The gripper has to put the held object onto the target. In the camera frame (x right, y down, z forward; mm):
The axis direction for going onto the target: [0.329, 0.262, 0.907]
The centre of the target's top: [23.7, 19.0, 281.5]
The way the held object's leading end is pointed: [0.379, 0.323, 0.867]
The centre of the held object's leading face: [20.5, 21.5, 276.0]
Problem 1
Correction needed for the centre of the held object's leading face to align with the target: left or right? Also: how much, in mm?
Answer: Right, 1.4 mm

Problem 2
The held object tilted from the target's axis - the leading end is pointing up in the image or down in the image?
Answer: Down

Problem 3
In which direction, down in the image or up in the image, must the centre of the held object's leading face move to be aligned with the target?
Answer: Up

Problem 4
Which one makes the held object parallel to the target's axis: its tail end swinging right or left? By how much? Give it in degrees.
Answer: Right, 3 deg
